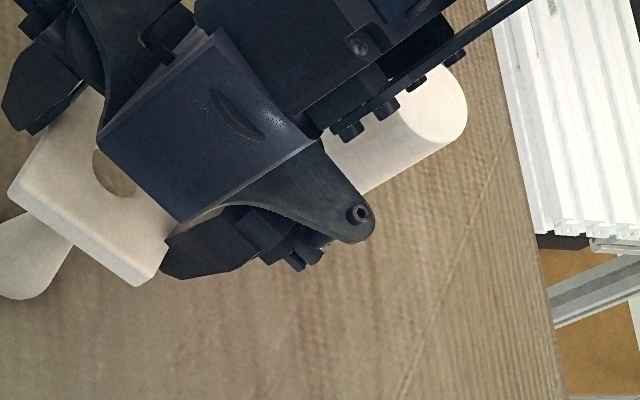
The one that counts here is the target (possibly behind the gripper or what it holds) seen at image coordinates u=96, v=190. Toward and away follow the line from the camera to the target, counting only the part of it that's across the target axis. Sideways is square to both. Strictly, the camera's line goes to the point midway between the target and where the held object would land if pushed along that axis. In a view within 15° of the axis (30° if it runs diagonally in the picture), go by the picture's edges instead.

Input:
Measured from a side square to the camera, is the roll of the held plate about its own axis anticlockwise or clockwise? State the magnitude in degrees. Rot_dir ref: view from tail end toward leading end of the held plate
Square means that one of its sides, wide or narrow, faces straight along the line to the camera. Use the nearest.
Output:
Anticlockwise, 18 degrees
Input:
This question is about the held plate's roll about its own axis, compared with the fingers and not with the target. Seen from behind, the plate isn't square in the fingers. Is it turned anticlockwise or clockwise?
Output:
anticlockwise
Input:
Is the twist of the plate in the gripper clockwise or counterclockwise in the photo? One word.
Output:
counterclockwise
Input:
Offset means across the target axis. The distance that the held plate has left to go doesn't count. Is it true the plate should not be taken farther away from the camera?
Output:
Yes
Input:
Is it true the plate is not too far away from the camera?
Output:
No
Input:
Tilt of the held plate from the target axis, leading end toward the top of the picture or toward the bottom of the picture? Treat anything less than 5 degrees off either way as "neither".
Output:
neither
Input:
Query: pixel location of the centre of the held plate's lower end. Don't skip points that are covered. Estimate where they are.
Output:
[107, 180]
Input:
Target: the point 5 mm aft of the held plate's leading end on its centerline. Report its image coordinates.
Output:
[115, 174]
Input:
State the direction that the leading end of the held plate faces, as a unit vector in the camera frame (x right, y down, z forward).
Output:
[-0.56, 0.34, 0.76]
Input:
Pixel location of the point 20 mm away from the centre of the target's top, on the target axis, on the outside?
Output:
[127, 163]
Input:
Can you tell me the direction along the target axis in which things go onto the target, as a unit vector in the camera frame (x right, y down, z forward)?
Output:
[-0.54, 0.35, 0.77]
